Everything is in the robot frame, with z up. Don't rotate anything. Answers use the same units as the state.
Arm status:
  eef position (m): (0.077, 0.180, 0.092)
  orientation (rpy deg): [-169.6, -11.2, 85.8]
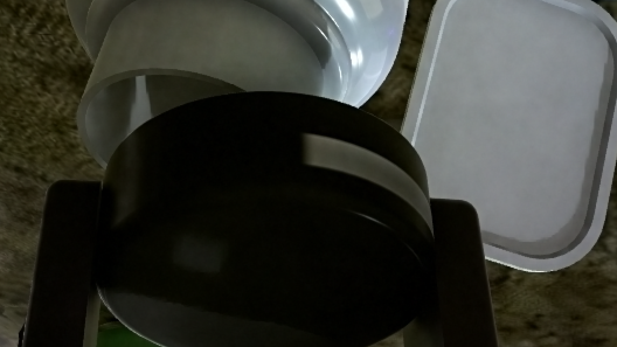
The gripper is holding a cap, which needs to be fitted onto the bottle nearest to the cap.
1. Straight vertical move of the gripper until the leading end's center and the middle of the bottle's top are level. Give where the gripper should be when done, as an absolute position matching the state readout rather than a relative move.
(0.077, 0.180, 0.083)
